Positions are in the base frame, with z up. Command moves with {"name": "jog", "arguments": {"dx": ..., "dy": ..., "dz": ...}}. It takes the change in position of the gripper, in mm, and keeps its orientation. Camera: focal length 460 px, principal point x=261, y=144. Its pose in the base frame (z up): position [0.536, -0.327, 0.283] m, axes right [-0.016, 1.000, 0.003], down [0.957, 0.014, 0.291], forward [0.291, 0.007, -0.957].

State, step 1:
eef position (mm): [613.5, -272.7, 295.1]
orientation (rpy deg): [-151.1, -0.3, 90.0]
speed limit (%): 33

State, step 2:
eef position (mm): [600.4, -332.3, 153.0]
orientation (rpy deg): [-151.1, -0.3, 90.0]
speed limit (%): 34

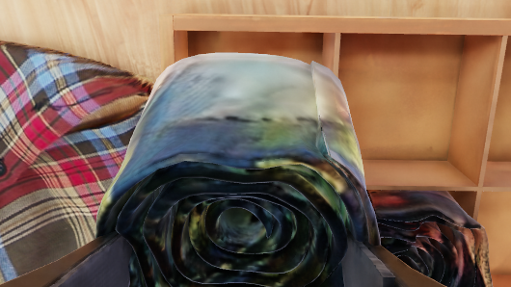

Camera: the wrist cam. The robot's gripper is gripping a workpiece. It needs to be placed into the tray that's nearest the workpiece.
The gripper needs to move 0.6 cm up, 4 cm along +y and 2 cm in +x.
{"name": "jog", "arguments": {"dx": 20.0, "dy": 40.0, "dz": 6.0}}
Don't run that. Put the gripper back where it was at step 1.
{"name": "jog", "arguments": {"dx": 13.1, "dy": 59.6, "dz": 142.1}}
